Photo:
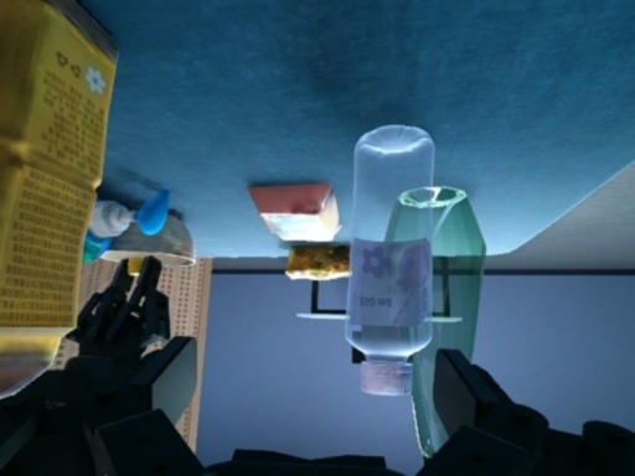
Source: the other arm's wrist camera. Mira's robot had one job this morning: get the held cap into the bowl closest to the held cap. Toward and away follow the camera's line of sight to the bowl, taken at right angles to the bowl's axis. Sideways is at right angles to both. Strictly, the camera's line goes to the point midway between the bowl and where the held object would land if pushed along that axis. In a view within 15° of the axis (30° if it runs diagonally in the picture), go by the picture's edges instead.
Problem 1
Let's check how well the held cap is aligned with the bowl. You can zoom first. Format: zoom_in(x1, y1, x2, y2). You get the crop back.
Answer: zoom_in(50, 210, 240, 400)
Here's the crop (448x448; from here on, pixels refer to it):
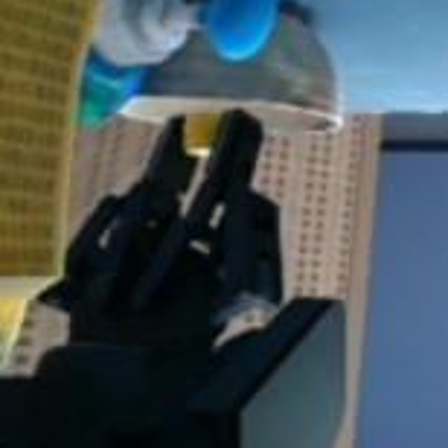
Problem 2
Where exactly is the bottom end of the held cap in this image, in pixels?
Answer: [218, 117]
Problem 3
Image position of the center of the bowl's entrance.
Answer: [228, 117]
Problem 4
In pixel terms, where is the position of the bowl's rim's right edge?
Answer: [337, 126]
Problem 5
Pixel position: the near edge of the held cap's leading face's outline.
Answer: [219, 111]
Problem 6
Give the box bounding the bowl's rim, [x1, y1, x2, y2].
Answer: [110, 97, 337, 133]
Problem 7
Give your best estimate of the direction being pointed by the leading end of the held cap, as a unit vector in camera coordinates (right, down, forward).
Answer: [-0.04, -0.97, 0.24]
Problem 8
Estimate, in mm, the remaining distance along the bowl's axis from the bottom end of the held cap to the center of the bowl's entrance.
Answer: 1.4 mm
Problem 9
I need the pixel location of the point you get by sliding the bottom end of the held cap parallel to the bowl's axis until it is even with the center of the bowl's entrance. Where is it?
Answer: [219, 114]
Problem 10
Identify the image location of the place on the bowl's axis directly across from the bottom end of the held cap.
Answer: [228, 120]
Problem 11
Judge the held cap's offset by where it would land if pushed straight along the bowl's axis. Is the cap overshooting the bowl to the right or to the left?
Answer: left
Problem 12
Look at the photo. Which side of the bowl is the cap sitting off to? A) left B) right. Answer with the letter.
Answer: A
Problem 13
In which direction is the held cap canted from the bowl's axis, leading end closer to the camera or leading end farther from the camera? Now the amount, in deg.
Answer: 3 degrees farther
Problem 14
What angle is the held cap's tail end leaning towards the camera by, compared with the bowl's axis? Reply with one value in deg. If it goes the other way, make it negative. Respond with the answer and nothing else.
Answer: 3
